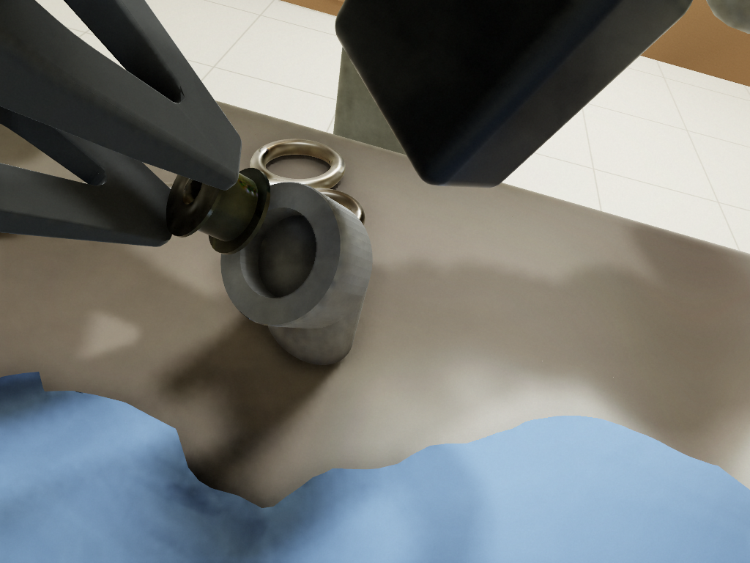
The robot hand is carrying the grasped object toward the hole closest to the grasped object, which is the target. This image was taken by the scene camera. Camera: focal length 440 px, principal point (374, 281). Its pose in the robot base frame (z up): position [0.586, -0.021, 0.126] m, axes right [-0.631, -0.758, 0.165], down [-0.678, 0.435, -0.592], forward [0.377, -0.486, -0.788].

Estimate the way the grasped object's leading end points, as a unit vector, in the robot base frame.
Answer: [-0.28, -0.70, -0.66]

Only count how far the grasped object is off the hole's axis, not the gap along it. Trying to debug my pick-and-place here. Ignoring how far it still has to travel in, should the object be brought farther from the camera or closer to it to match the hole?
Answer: Closer

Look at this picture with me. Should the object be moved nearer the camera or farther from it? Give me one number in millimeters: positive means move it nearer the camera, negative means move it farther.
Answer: +5 mm

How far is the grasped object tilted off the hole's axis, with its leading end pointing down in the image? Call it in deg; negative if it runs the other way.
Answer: 4.3

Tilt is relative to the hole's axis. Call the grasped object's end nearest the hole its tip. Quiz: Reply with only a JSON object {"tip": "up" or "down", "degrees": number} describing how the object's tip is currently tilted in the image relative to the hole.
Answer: {"tip": "down", "degrees": 4.3}

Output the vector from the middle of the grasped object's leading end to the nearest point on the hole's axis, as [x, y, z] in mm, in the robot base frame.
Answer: [-6.8, 2.5, -2.4]

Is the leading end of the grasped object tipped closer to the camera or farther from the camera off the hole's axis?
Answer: closer

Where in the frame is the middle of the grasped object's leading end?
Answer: (239, 211)

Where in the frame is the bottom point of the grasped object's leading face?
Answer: (221, 253)

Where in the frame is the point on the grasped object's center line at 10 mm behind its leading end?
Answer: (199, 192)

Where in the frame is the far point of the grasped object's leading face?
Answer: (217, 205)

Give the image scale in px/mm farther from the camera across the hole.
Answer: 3.3

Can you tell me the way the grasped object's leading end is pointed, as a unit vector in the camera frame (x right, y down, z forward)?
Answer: [0.59, 0.28, 0.75]

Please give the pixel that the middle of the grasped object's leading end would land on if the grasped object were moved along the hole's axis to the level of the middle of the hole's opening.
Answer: (270, 223)
